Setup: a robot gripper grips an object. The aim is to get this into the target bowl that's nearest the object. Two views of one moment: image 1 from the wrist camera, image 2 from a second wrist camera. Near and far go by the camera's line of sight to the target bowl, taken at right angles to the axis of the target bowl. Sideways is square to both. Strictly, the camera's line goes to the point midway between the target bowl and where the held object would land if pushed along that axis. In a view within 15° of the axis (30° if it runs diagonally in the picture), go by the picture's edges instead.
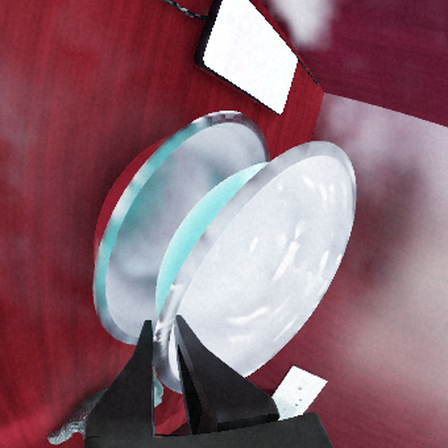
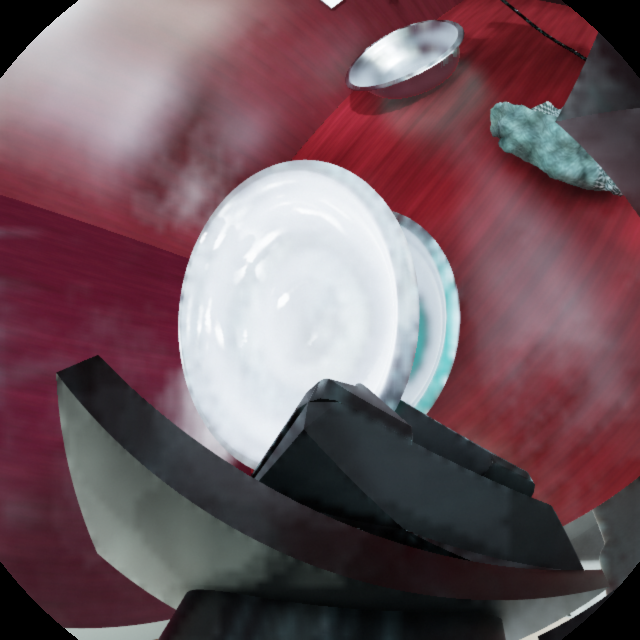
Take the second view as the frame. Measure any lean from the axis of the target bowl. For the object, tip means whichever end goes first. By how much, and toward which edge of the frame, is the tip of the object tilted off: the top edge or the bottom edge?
7.8° toward the top edge
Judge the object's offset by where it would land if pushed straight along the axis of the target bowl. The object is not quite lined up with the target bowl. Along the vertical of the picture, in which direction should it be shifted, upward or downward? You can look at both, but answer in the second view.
Upward
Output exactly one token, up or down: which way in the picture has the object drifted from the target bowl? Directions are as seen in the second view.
down
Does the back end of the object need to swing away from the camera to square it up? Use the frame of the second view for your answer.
Yes
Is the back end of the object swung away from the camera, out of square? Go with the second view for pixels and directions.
No
